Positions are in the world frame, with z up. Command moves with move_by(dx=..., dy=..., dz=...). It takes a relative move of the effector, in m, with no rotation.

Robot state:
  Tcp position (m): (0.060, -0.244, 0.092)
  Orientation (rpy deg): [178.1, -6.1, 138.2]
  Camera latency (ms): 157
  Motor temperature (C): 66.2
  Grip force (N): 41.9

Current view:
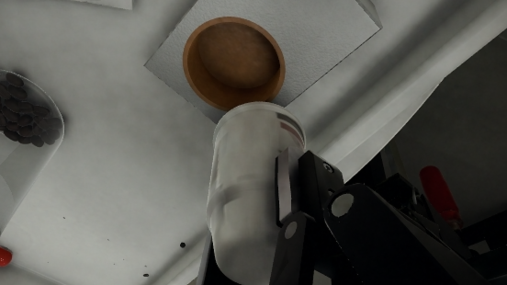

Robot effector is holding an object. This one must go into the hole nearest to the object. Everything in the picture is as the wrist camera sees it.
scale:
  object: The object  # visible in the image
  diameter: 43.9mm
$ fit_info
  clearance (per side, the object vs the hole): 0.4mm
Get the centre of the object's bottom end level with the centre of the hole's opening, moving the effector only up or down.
move_by(dx=0.000, dy=0.000, dz=-0.019)
